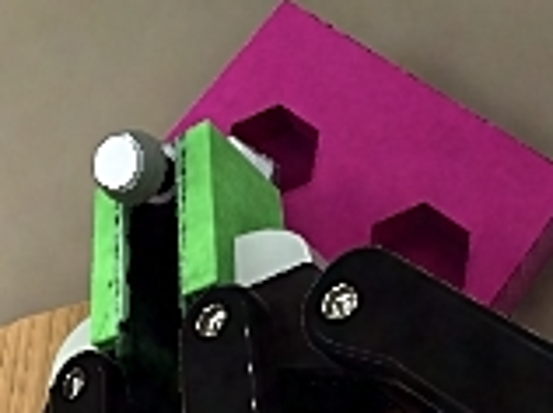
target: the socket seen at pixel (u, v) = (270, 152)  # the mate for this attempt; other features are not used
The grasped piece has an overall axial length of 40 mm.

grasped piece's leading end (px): [237, 195]
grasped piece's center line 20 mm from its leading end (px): [183, 181]
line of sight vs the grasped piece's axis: 29 deg
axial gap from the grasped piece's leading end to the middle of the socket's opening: 16 mm
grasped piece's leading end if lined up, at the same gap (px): [249, 122]
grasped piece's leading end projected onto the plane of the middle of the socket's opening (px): [259, 220]
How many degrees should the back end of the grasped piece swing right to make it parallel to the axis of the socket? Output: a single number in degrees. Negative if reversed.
12
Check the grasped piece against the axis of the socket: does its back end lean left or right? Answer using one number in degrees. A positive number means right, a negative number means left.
-12
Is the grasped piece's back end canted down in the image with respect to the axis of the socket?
yes
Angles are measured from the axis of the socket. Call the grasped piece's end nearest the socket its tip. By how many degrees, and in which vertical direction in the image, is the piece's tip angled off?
11° up
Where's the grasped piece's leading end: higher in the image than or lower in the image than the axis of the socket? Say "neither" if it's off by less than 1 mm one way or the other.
lower
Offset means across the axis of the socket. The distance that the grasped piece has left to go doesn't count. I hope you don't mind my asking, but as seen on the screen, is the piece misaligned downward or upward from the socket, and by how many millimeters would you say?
Downward, 15 mm
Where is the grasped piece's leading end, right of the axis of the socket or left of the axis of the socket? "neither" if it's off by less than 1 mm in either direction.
left
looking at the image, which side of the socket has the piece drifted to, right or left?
left
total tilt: 16 deg
